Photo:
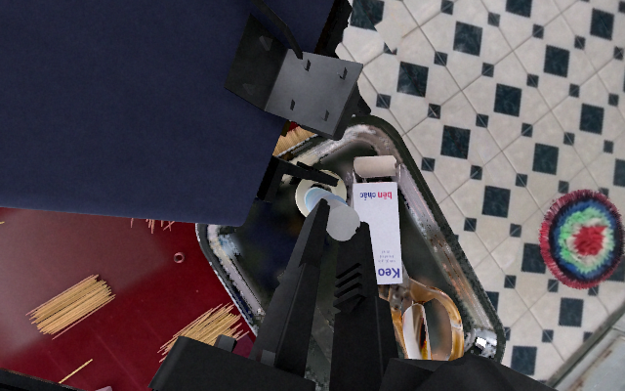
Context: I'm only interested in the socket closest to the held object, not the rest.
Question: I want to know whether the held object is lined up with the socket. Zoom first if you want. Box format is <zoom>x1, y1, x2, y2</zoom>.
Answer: <zoom>270, 140, 370, 240</zoom>
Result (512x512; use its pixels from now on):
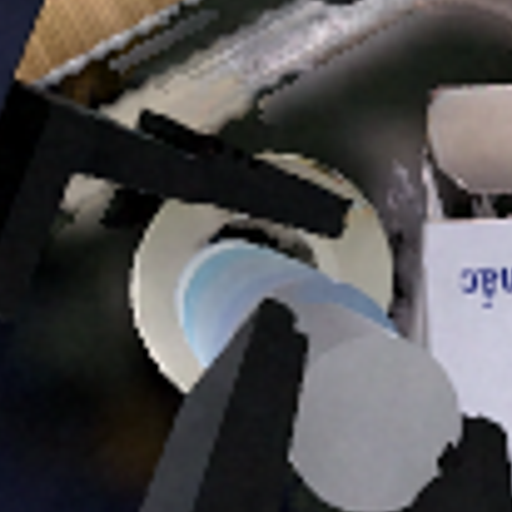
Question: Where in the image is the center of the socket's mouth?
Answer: (265, 283)
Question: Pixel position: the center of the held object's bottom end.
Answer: (233, 299)
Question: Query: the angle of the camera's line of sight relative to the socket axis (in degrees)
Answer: 9.4°
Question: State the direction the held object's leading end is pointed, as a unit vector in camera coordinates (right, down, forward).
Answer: [-0.14, -0.12, 0.98]
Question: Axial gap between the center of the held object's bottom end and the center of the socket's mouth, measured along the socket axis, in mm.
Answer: Hard to tell from nearly end-on: probably 0 to 6 mm. A side view would settle it.
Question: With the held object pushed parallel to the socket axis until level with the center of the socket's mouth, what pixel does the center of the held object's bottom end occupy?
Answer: (231, 299)
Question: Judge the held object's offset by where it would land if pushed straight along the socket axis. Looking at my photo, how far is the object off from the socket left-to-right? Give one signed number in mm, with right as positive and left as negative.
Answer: -6.4 mm
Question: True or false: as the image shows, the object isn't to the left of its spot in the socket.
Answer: False
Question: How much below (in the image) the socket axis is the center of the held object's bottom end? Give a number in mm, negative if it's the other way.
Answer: 2.9
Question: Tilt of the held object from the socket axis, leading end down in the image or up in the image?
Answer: up
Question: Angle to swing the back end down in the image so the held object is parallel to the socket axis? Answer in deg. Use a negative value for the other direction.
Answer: -6.9
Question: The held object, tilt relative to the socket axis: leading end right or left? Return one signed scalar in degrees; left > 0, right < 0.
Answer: 1.2
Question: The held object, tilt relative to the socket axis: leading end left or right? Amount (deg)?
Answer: left, 1.2°
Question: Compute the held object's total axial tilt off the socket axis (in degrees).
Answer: 7.0°
